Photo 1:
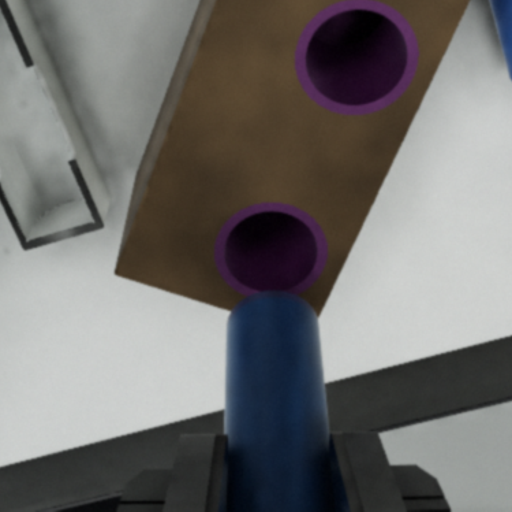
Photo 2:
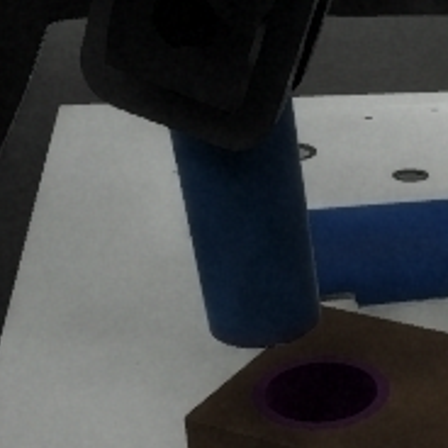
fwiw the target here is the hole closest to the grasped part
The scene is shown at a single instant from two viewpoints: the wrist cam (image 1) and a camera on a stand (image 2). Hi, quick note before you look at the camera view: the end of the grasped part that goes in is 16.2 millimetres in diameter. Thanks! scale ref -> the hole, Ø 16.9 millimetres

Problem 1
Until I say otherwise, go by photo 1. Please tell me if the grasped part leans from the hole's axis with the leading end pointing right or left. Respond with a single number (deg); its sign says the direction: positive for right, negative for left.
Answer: -1

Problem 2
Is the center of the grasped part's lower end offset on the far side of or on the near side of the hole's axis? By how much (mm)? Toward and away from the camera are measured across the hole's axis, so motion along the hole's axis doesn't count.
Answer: 7.5 mm to the far side

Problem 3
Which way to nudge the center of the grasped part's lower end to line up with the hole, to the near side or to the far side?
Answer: Near side

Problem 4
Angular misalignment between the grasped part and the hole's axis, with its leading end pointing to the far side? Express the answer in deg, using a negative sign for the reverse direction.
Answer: -4

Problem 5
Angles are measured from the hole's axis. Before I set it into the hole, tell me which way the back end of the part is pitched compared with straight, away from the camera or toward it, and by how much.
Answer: Away from the camera by 4°
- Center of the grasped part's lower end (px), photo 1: [272, 325]
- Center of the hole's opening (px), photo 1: [270, 252]
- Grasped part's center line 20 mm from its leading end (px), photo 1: [276, 408]
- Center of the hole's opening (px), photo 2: [321, 390]
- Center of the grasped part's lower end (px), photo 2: [266, 322]
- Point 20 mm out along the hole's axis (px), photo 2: [316, 272]
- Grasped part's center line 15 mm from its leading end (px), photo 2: [251, 228]
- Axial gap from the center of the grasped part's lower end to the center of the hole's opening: 11.7 mm
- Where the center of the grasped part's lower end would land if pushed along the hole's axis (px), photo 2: [271, 389]
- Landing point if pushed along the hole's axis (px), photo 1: [271, 287]
